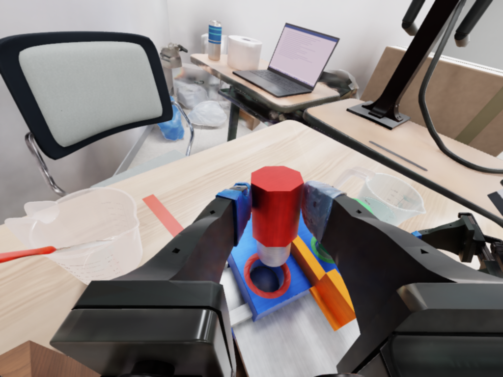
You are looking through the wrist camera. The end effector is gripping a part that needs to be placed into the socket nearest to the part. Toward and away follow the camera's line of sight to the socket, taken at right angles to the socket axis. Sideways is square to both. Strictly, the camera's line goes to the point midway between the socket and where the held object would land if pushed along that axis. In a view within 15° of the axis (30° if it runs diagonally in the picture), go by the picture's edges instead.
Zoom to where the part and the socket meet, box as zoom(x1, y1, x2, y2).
zoom(190, 140, 370, 320)
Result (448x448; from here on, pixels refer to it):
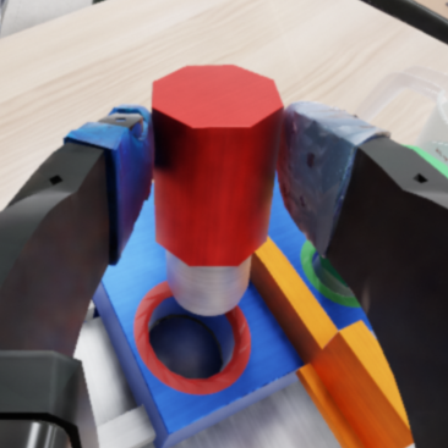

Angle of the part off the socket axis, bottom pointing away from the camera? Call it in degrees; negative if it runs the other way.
-5

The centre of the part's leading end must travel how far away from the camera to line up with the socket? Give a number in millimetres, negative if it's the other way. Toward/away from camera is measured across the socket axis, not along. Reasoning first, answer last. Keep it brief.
Bottom at [206, 286], socket at [192, 331]
Gap along the axis ≈ 5.4 mm
Pushed straight in, it lands at [202, 295]
Its miss has a component of 35.8 px away from the camera
Scale that way ≈ 3.16 px/mm
Offset = 35.8 / 3.16 = 11.3 mm
Answer: -11.3

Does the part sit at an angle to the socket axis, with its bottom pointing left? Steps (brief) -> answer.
Bottom at [206, 286]
50 mm back along its center line: [213, 142]
If it were straight, that would be at [258, 171]
The difference has a component of 53.9 px left
At about 4.45 px/mm, that's 53.9 / 4.45 = 12.1 mm
Its tail end leans asin(12.1 / 50) = 14° that way, so its bottom points right
Answer: No

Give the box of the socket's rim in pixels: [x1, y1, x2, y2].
[147, 288, 238, 379]

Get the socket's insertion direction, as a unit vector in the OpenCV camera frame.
[-0.16, 0.73, 0.67]

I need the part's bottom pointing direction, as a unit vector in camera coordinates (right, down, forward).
[0.03, 0.84, 0.53]
